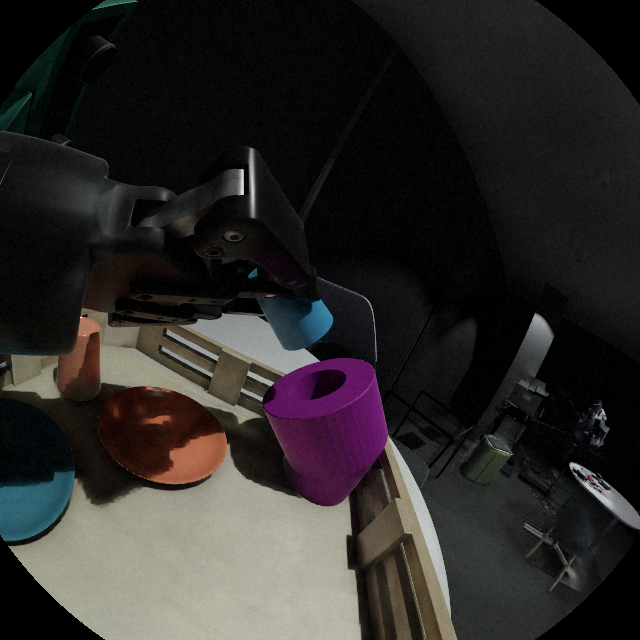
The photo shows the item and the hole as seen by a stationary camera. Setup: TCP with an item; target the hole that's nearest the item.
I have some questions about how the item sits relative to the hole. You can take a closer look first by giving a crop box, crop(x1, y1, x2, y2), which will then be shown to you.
crop(270, 280, 440, 450)
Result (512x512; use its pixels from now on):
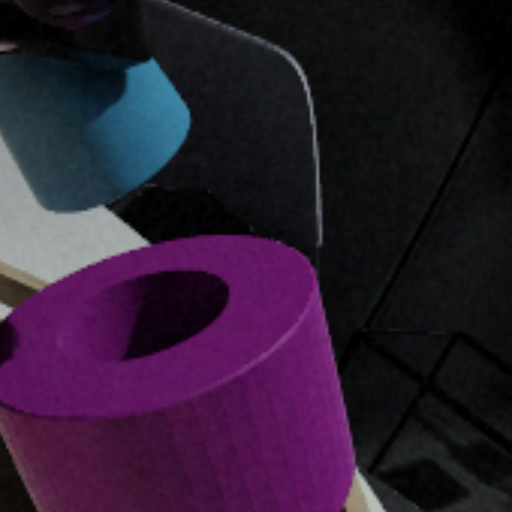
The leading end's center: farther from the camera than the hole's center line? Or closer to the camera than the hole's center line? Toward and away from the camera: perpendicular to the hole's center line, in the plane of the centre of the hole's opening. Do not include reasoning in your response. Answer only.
farther
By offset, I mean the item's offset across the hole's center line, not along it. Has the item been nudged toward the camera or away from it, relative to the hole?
Away from it
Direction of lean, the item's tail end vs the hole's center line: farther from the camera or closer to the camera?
closer
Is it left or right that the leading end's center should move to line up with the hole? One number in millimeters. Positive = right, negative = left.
-4.6
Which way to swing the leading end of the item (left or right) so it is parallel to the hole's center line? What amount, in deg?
left, 14°
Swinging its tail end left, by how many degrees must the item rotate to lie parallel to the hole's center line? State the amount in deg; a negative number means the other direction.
-14
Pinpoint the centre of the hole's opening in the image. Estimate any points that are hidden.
[141, 312]
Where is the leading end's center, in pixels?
[111, 153]
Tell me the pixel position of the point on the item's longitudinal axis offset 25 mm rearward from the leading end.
[57, 66]
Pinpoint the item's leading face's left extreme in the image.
[35, 196]
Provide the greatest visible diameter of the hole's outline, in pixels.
179 px
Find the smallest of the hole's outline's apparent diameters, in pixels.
79 px
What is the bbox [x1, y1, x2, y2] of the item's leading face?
[35, 98, 191, 214]
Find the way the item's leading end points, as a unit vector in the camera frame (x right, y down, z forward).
[0.45, 0.77, 0.44]
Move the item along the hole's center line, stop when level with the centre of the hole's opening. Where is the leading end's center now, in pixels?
[157, 300]
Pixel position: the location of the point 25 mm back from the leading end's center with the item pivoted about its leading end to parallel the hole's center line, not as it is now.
[79, 50]
